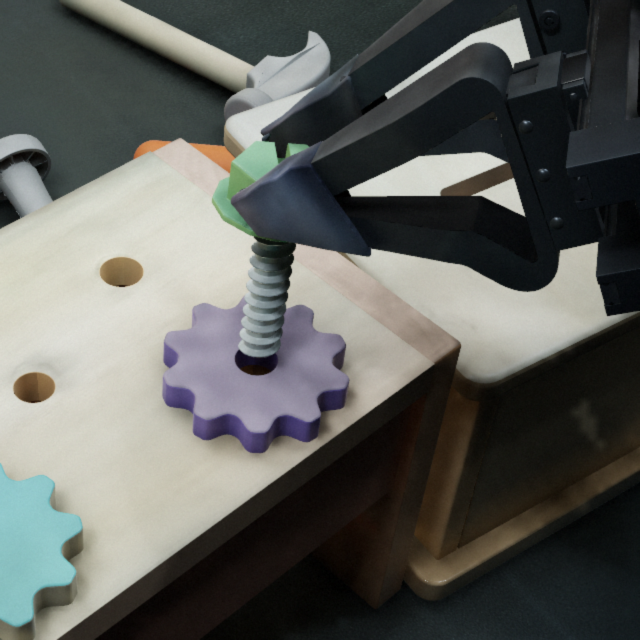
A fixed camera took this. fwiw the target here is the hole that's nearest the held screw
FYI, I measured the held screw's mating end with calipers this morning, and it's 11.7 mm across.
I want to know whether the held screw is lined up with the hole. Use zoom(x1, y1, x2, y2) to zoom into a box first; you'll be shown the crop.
zoom(150, 200, 370, 420)
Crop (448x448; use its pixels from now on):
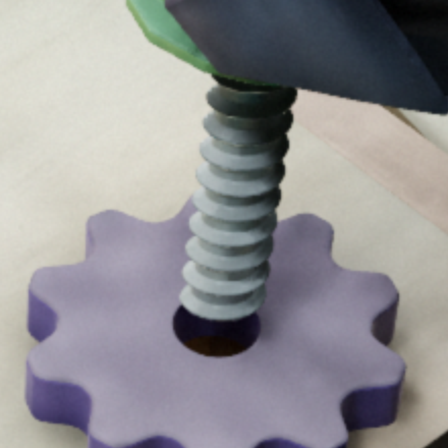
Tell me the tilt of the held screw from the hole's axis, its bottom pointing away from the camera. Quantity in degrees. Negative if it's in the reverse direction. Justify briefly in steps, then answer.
If it were straight, the held screw would be seen about 44° from end-on
It's seen about 55° from end-on
Its rear end leans 55 - 44 = 11° farther from the camera, so its bottom points closer to the camera
Answer: -11
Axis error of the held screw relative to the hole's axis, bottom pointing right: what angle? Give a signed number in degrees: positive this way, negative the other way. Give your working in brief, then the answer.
Bottom at (218, 305)
30 mm back along its center line: (245, 119)
If it were straight, that would be at (232, 145)
The difference has a component of 11.0 px right
At about 7.71 px/mm, that's 11.0 / 7.71 = 1.4 mm
Its rear end leans asin(1.4 / 30) = 3° that way, so its bottom points left
Answer: -3
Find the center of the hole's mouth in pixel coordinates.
(216, 324)
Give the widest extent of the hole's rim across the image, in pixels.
88
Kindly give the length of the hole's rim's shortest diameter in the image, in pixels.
63
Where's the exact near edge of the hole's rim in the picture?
(214, 356)
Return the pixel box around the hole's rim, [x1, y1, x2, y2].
[173, 292, 260, 356]
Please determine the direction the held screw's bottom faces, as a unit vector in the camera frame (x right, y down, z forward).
[-0.14, 0.82, 0.56]
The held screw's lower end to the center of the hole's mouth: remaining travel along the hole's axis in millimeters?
3.7 mm
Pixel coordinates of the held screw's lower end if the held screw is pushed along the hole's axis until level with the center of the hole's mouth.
(216, 324)
